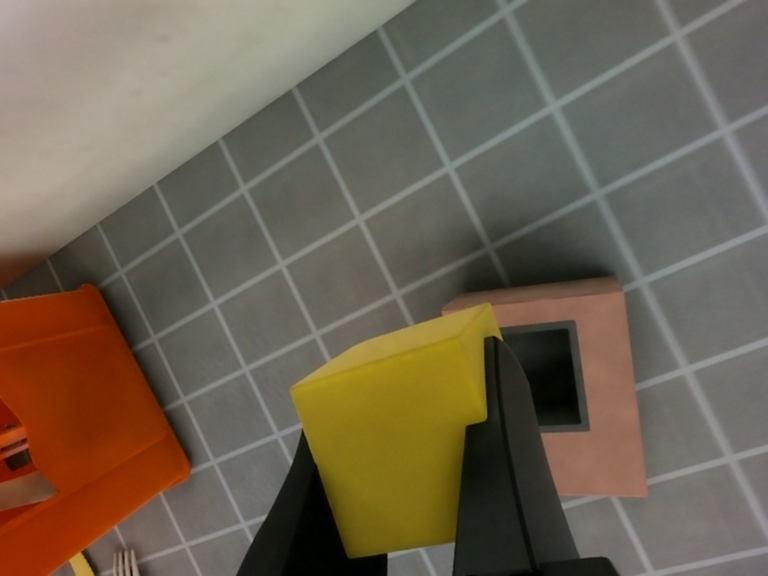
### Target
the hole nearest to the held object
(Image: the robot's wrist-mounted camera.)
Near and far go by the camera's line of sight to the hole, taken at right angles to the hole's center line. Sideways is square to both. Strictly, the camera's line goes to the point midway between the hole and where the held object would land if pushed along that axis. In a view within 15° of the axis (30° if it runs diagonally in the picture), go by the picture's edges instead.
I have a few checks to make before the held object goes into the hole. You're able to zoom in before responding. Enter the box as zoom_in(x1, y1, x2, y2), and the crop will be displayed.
zoom_in(230, 160, 610, 540)
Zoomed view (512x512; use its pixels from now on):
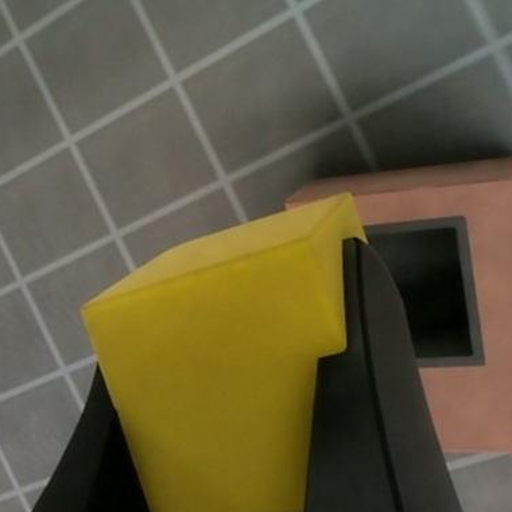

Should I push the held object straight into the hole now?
Not yet. Twist the held object 11 degrees clockwise, as seen from its back end. Shift the held object 18.5 mm to the right and 14.2 mm further from the camera. Then push it straight in.

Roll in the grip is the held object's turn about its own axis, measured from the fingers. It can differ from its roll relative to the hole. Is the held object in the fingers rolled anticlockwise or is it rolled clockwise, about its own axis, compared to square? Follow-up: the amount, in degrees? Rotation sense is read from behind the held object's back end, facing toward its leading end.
0 degrees
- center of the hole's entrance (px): (395, 296)
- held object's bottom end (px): (288, 312)
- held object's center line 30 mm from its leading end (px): (235, 384)
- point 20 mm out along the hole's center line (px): (387, 322)
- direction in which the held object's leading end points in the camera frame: [0.35, -0.15, 0.93]
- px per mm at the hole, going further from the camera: 3.5
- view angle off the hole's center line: 19 degrees
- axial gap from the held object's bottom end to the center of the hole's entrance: 75.3 mm
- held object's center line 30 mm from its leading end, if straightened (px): (237, 385)
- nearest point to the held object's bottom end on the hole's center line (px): (354, 431)
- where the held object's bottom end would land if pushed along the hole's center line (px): (353, 221)
